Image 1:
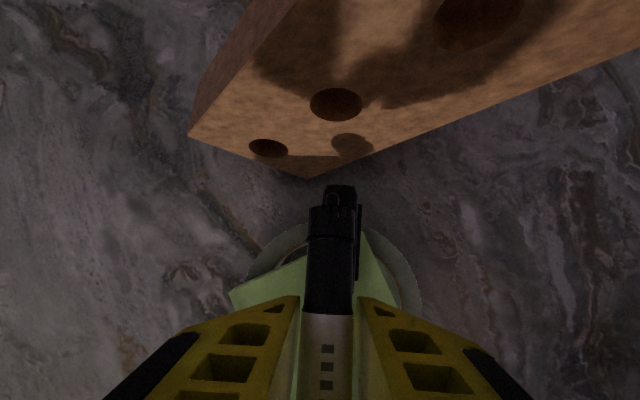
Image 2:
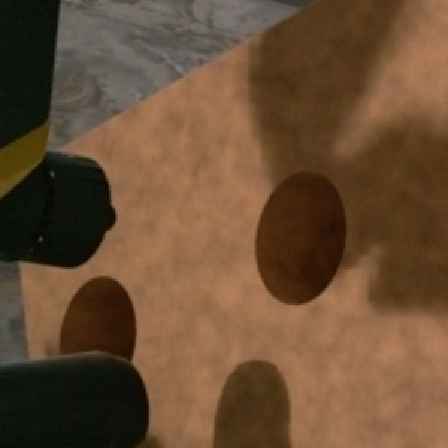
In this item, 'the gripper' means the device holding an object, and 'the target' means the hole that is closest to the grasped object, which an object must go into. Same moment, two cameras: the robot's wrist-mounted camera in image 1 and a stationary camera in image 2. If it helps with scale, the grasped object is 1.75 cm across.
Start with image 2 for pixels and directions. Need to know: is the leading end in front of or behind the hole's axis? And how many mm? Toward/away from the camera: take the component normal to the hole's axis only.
0.7 mm behind

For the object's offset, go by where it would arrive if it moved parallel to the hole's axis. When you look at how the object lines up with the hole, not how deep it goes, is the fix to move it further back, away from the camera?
No
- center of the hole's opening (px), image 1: (336, 106)
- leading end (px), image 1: (332, 193)
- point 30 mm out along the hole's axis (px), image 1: (333, 175)
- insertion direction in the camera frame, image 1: [0.05, -0.95, 0.30]
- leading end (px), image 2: (113, 219)
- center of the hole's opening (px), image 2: (300, 237)
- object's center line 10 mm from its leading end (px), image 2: (59, 209)
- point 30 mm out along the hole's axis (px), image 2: (150, 213)
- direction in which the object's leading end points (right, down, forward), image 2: [0.72, 0.15, 0.67]
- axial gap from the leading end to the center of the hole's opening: 36.0 mm
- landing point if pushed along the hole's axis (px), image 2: (295, 248)
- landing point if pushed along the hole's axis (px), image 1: (336, 109)
